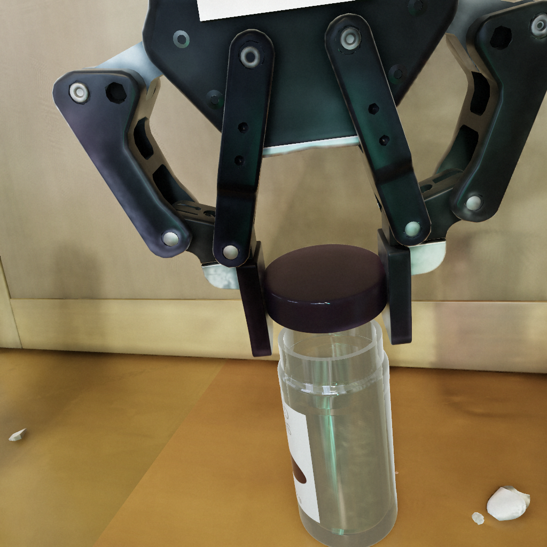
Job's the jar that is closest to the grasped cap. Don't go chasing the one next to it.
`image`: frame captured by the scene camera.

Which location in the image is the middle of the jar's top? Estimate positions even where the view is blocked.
(329, 333)
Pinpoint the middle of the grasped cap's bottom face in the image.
(325, 298)
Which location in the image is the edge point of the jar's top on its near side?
(331, 360)
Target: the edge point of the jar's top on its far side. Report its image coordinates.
(326, 311)
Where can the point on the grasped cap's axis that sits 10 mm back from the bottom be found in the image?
(323, 274)
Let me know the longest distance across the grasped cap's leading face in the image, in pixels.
122 px
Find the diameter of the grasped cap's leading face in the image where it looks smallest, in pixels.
63 px
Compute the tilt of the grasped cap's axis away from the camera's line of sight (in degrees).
59.0°
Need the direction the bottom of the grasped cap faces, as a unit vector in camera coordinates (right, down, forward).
[0.13, 0.88, 0.46]
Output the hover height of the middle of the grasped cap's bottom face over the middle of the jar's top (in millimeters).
13 mm
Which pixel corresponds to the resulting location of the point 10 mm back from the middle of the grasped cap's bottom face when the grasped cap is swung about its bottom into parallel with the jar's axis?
(323, 273)
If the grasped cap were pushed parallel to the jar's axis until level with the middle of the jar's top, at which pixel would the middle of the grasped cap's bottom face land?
(329, 331)
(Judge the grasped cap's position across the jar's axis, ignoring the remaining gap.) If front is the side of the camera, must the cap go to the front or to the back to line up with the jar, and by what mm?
To the front, 2 mm.
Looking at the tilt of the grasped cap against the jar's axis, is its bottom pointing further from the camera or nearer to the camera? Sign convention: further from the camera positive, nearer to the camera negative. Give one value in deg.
7.0
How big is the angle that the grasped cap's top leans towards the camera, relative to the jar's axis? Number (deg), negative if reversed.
7.0
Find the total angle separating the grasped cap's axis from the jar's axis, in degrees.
7.0°
